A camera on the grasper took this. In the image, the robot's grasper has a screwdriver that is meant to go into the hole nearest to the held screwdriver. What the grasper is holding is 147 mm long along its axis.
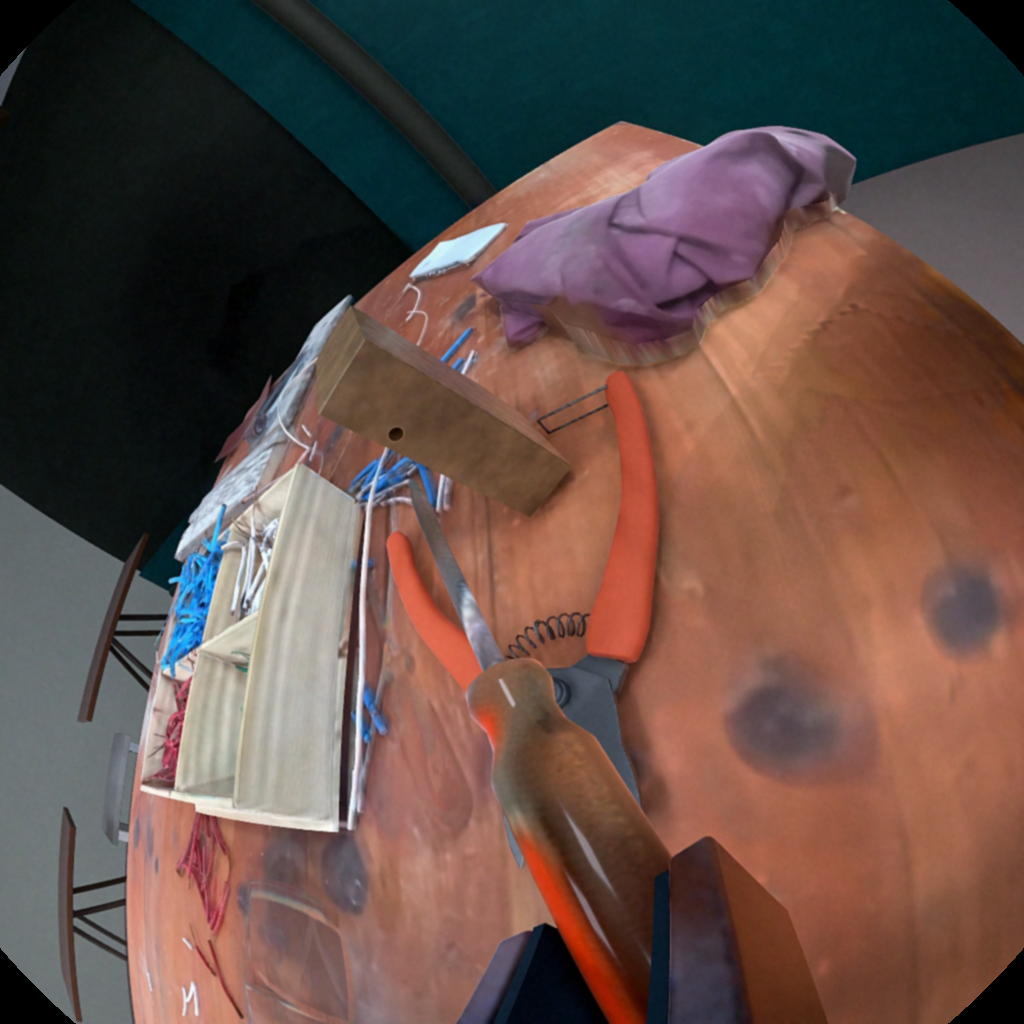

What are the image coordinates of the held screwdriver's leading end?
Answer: [412, 483]
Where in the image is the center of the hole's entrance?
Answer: [395, 434]
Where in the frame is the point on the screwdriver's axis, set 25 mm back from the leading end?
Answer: [436, 537]
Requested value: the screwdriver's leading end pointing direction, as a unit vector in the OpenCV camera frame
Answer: [-0.39, -0.55, 0.74]
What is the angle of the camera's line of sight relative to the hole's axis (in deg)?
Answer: 27.4
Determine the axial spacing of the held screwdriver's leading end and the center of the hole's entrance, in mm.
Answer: 34
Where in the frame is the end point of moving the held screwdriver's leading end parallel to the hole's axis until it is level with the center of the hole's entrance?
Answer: [391, 431]
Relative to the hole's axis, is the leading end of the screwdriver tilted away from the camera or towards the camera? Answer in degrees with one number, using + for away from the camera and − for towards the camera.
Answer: 0.7
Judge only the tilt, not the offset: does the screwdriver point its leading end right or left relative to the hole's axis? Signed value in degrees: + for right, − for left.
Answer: -0.7
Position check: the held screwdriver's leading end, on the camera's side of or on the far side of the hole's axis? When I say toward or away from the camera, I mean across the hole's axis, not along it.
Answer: Camera's side
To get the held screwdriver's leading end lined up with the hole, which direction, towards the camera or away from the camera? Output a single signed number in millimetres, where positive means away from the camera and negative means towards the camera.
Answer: 2
